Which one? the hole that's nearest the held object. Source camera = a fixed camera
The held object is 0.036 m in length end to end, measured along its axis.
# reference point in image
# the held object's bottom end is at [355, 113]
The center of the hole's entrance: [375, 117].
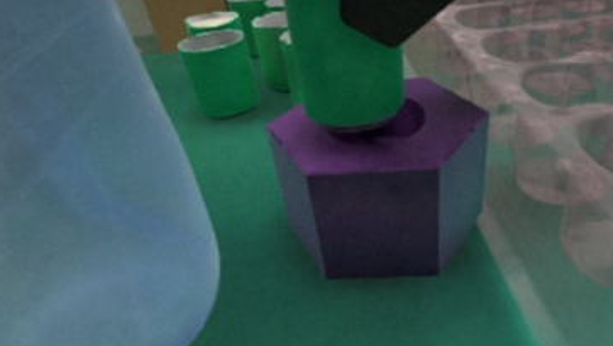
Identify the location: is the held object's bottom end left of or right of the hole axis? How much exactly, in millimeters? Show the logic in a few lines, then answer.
Lower end at [355, 113], hole at [375, 117]
Gap along the axis ≈ 3.6 mm
Pushed straight in, it lands at [357, 125]
Its miss has a component of 18.6 px left
Scale that way ≈ 3.42 px/mm
Offset = 18.6 / 3.42 = 5.4 mm
So: 5.4 mm left
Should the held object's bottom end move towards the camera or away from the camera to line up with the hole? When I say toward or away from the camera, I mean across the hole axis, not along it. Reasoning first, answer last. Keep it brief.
Lower end at [355, 113], hole at [375, 117]
Gap along the axis ≈ 3.6 mm
Pushed straight in, it lands at [357, 125]
Its miss has a component of 5.3 px towards the camera
Scale that way ≈ 1.54 px/mm
Offset = 5.3 / 1.54 = 3.4 mm
So: away
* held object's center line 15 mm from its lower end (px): [349, 60]
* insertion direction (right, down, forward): [0.08, 0.78, 0.63]
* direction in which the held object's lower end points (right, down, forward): [0.09, 0.77, 0.63]
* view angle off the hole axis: 64 degrees
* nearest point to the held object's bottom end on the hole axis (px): [374, 106]
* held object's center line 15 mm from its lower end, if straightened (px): [350, 60]
